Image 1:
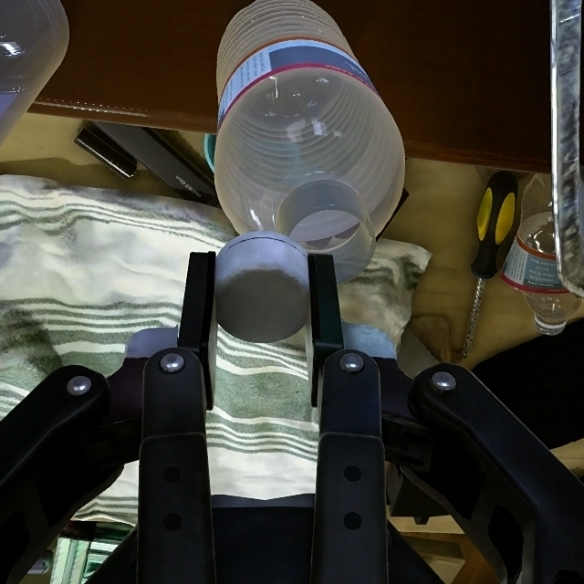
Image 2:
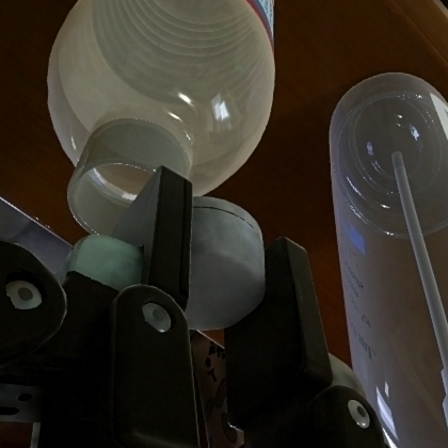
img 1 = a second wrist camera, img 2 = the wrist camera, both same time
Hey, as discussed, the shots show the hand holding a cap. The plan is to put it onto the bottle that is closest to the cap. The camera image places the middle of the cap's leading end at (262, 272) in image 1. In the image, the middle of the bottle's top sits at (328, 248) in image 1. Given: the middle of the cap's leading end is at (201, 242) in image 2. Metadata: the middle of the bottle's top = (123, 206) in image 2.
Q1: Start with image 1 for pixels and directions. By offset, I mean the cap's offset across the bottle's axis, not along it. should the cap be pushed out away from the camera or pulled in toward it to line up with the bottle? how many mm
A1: pulled in toward the camera, 2.2 mm

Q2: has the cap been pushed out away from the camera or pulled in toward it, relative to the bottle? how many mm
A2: pushed out away from the camera, 2.2 mm

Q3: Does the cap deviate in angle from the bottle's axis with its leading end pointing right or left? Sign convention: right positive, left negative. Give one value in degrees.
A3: 4

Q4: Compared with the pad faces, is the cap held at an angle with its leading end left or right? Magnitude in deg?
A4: right, 1°

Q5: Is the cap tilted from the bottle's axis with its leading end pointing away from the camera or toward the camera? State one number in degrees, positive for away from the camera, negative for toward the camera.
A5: -2

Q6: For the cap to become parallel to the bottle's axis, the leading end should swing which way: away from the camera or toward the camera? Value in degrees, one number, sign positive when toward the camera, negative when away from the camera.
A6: -2

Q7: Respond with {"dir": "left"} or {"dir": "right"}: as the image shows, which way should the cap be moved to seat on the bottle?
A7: {"dir": "right"}
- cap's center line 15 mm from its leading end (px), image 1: (261, 305)
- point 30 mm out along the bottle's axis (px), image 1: (344, 311)
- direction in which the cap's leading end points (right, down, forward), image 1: [-0.02, -0.58, 0.81]
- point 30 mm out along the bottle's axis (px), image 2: (91, 308)
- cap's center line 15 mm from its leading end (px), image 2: (199, 292)
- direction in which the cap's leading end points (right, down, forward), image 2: [0.09, -0.72, 0.69]
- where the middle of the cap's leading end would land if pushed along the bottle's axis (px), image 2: (203, 232)
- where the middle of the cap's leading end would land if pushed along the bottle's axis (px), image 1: (262, 265)
